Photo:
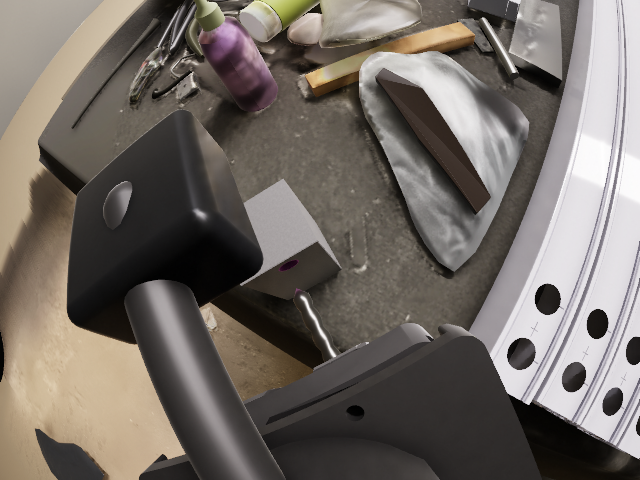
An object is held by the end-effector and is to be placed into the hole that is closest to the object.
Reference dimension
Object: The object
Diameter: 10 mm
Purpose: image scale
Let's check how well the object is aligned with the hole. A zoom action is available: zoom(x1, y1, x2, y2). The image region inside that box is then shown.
zoom(220, 220, 340, 340)
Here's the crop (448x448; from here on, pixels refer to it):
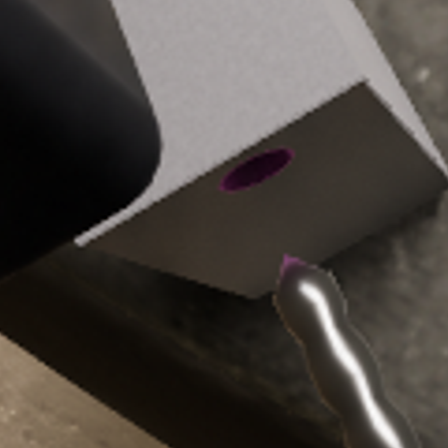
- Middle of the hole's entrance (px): (256, 170)
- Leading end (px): (285, 254)
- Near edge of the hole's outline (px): (250, 158)
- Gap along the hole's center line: 14 mm
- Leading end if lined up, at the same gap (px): (296, 248)
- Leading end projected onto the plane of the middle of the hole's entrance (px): (245, 175)
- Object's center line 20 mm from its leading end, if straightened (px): (345, 371)
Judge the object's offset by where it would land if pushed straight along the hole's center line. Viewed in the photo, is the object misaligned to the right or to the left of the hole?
Left
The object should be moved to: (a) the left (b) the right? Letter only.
b
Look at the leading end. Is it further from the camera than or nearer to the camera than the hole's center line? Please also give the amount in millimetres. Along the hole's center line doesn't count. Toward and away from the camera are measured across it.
0 mm
